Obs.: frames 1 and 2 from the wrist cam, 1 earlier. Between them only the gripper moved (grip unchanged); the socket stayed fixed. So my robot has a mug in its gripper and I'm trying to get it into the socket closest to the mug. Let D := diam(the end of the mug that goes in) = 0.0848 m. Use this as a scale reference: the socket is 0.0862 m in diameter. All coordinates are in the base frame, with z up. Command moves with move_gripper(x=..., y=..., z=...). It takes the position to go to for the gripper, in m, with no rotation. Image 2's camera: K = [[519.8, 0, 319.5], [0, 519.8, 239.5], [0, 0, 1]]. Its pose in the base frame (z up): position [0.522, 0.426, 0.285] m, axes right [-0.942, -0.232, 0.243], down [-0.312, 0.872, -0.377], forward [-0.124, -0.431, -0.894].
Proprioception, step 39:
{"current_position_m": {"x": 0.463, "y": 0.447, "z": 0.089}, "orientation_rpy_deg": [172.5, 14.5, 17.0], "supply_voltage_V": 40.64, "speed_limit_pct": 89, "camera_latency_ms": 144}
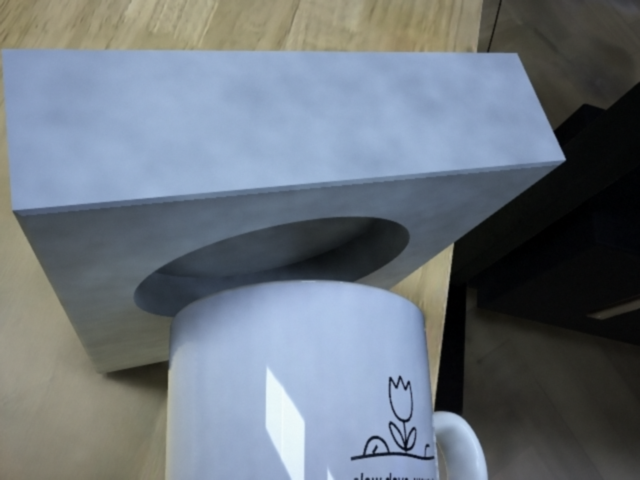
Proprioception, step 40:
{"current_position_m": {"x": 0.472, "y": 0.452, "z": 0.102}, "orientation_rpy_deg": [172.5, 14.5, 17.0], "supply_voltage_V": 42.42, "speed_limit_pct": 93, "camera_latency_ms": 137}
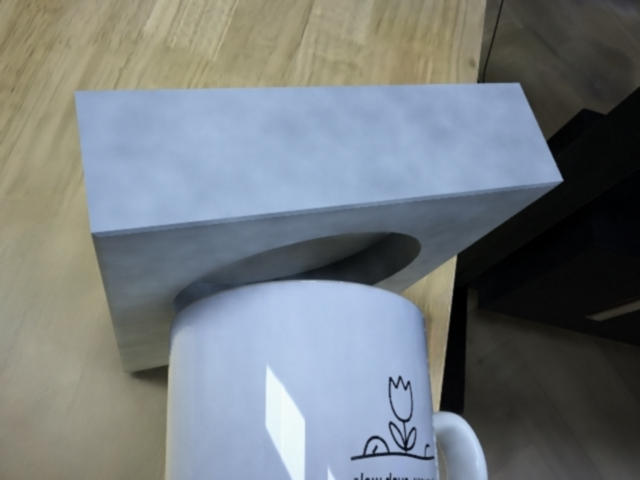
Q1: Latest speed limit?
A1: 93%

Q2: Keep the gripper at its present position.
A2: move_gripper(x=0.472, y=0.452, z=0.102)
